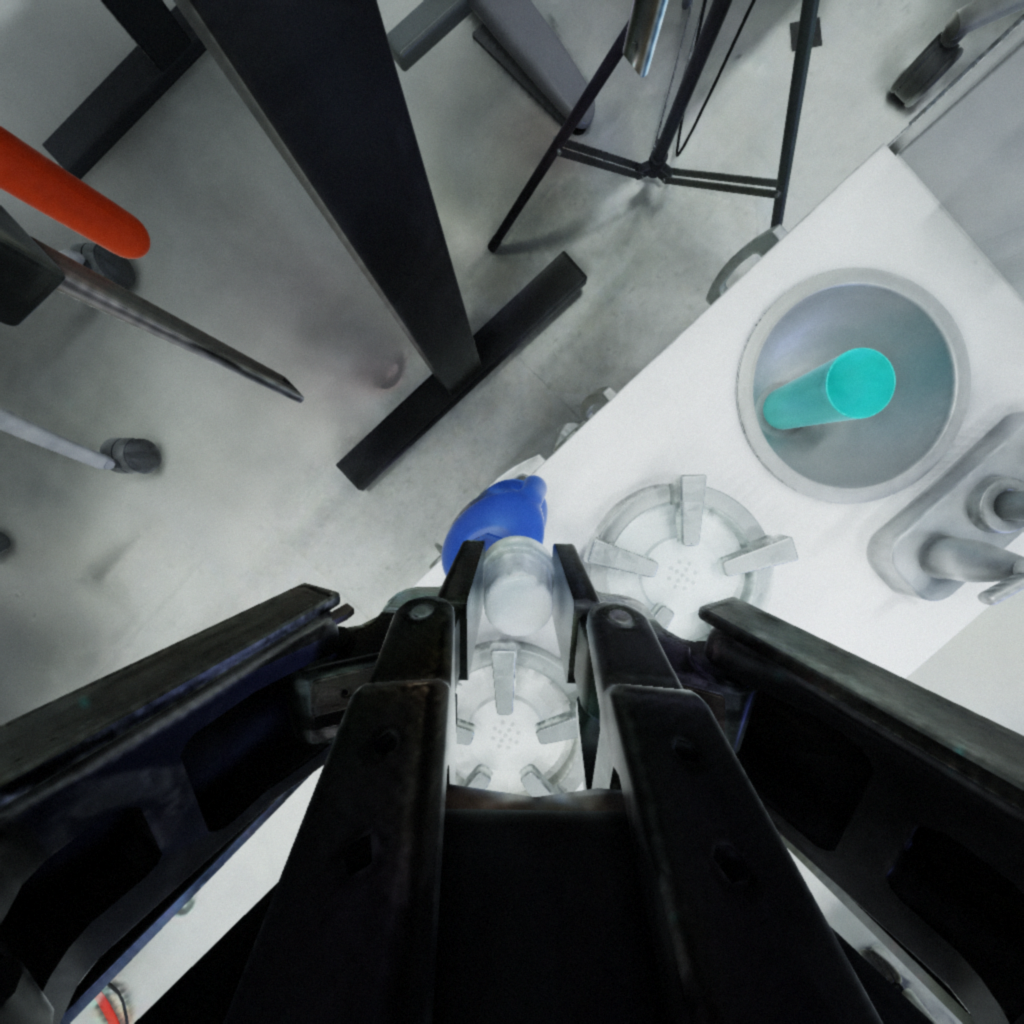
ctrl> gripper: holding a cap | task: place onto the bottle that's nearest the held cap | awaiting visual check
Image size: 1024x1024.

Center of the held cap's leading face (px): (517, 568)
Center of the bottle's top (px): (488, 558)
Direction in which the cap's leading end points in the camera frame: [0.00, -0.29, 0.96]

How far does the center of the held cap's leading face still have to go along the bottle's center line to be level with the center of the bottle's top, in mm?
Can't tell exactly when looking along the axis: probably 20 to 35 mm. A look from the side would help.
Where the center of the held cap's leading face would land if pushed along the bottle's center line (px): (516, 557)
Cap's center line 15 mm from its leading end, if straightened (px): (517, 579)

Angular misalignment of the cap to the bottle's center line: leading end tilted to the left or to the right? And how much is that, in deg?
0°

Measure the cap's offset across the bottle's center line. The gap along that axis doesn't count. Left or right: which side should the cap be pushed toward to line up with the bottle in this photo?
left

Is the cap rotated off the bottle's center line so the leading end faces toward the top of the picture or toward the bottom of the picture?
Up

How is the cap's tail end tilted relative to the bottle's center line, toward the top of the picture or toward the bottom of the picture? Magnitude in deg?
14° down
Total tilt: 14°
